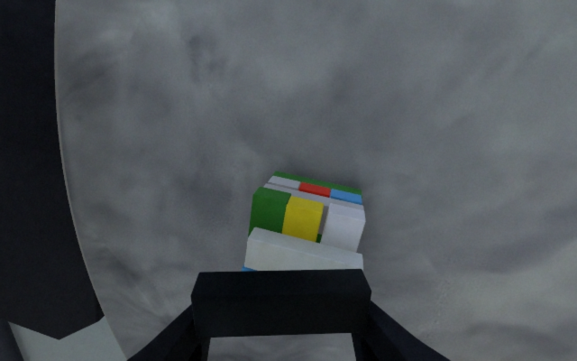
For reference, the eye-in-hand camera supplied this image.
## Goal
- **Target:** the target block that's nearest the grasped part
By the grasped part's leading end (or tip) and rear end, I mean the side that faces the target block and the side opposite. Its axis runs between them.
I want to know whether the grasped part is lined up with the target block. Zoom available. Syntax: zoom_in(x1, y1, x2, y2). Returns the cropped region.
zoom_in(150, 121, 390, 361)
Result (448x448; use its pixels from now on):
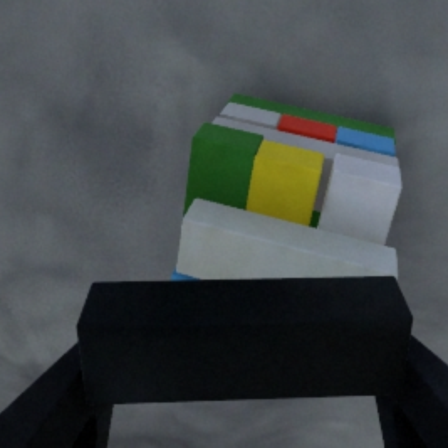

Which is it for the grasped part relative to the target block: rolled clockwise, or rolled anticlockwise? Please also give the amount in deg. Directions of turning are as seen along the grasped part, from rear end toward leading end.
Anticlockwise, 8 deg

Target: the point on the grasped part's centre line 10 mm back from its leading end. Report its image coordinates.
(247, 362)

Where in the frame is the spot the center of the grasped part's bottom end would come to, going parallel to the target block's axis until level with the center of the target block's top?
(280, 199)

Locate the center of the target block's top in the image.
(282, 191)

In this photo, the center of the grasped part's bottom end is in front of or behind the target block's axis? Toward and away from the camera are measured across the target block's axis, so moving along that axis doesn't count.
Behind

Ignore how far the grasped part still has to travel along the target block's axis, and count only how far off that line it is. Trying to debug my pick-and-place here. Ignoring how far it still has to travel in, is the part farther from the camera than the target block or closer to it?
Farther

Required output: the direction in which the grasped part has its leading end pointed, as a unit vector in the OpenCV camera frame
[-0.05, -0.36, 0.93]

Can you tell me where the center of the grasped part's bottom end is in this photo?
(245, 315)

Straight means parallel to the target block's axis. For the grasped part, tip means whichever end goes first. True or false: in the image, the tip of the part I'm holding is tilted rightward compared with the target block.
False

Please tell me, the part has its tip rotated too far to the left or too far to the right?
Too far to the left.

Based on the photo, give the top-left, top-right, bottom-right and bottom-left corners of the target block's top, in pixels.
(254, 154), (323, 170), (310, 227), (244, 210)

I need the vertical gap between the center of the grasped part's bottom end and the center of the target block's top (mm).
40.1 mm

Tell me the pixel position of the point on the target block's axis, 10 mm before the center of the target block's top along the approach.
(275, 213)

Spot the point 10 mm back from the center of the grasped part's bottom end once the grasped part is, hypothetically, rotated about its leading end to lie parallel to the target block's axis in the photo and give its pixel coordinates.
(231, 361)

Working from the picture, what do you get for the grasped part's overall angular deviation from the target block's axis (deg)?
14 deg
